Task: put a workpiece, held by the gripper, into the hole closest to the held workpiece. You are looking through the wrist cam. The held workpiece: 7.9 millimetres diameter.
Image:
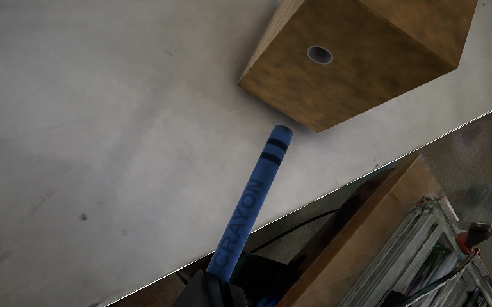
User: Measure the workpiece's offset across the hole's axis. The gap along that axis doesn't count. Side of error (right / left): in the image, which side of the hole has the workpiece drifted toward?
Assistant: Left
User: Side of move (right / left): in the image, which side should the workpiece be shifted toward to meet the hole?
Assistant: Right
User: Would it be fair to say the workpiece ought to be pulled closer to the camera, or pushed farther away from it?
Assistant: pulled
